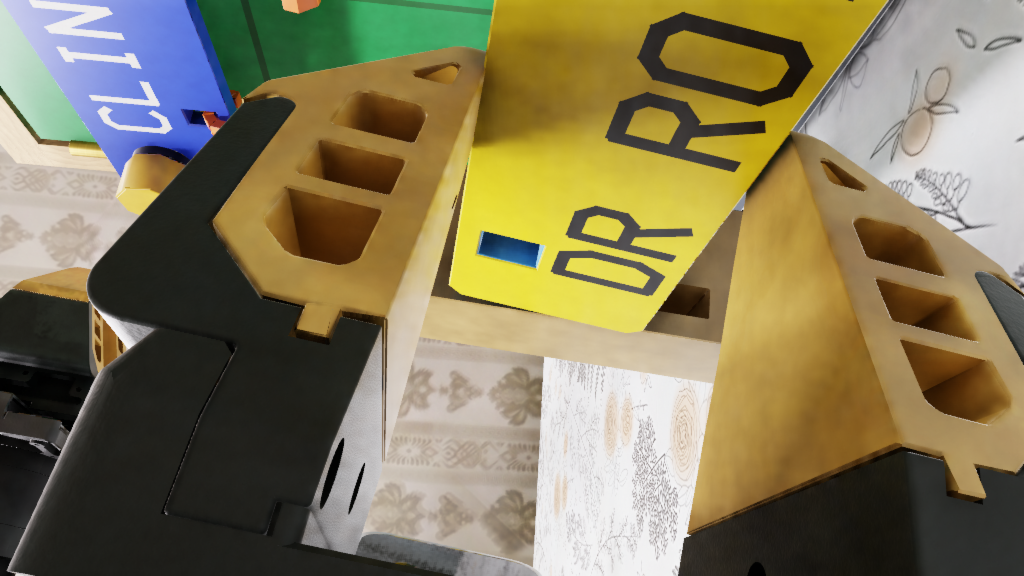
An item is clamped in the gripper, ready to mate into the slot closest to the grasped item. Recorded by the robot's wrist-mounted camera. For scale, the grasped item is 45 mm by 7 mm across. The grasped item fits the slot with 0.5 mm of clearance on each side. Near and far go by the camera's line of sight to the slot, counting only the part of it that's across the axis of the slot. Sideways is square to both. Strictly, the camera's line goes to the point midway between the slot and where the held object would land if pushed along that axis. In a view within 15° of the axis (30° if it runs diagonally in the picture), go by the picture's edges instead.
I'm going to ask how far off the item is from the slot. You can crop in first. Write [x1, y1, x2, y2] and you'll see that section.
[260, 0, 820, 560]
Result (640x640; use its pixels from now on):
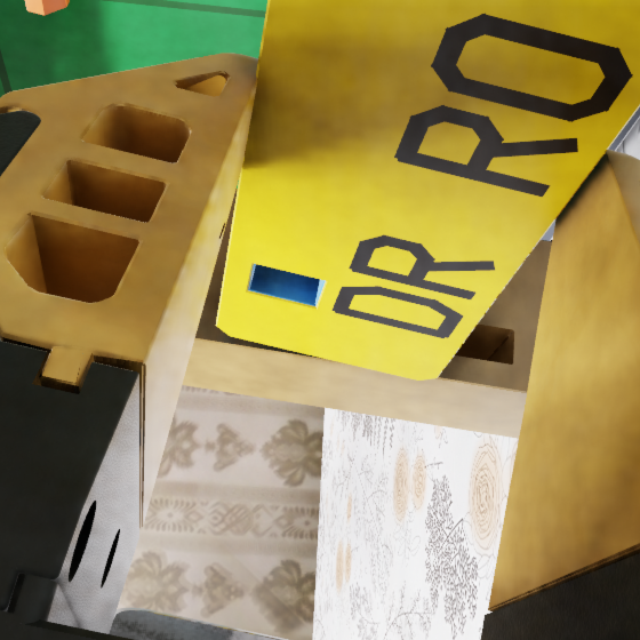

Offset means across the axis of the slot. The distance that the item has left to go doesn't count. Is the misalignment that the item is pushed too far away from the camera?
No

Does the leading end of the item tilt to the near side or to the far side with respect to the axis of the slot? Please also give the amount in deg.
5 deg to the near side

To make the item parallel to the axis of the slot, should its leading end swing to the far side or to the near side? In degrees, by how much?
5 deg to the far side

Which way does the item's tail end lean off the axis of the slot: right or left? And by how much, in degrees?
1 deg right
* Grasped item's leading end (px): (327, 343)
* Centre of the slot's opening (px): (406, 329)
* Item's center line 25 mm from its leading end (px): (353, 282)
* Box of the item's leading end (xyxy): [221, 305, 429, 383]
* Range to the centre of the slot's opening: 18.4 cm
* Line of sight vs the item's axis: 28 deg
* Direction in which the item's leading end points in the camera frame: [-0.15, 0.45, 0.88]
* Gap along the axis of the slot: 3.6 mm
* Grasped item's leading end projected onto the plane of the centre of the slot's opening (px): (324, 350)
